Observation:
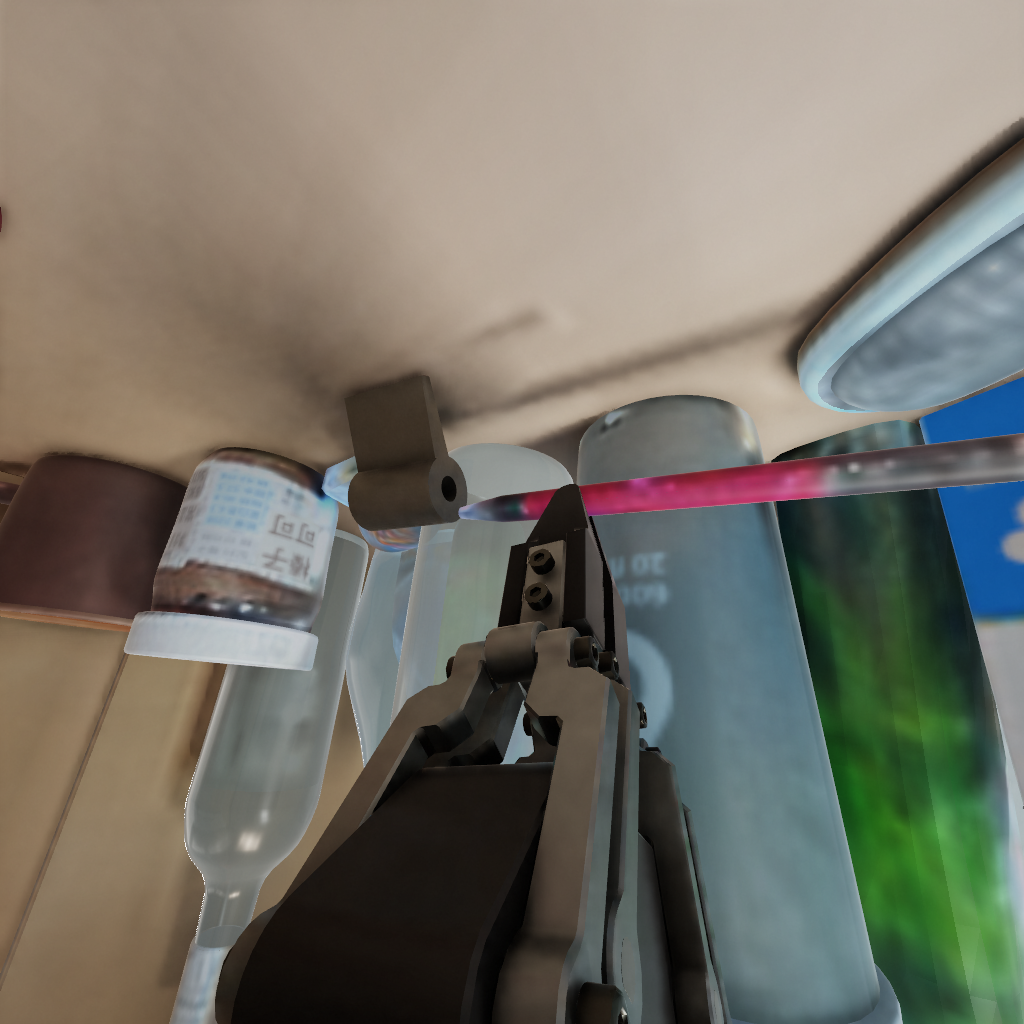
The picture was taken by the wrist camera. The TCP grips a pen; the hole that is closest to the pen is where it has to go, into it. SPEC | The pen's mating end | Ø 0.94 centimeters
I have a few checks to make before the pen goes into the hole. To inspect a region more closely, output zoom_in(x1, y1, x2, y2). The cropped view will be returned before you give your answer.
zoom_in(400, 450, 550, 600)
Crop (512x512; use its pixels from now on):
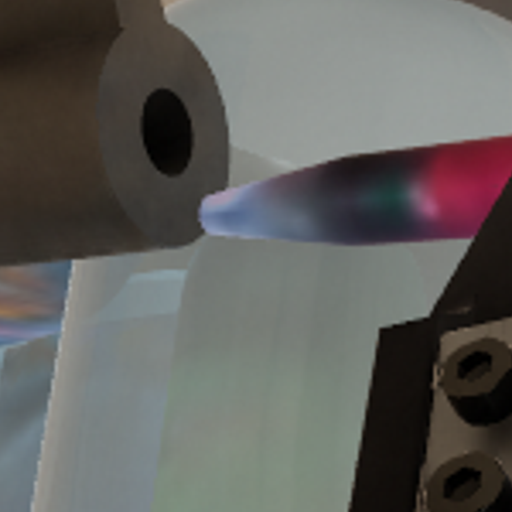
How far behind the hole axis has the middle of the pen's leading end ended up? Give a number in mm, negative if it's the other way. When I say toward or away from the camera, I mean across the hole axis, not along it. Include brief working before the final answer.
Leading end at [211, 214], hole at [167, 132]
Gap along the axis ≈ 6.3 mm
Pushed straight in, it lands at [164, 220]
Its miss has a component of 15.2 px toward the viewer
Scale that way ≈ 5.08 px/mm
Offset = 15.2 / 5.08 = 3.0 mm
So: -3.0
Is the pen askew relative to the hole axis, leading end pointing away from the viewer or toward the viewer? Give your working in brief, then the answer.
If it were straight, the pen would be seen about 57° from end-on
It's seen about 52° from end-on
Its tail end leans 57 - 52 = 5° toward the viewer, so its leading end points away from the viewer
So: away
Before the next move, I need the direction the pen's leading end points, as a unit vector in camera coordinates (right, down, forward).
[-0.85, 0.08, 0.53]
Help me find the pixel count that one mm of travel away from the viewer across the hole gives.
5.0
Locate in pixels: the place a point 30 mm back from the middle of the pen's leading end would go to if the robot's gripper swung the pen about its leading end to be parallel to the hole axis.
[461, 185]
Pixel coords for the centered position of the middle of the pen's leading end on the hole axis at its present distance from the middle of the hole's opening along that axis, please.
[214, 125]
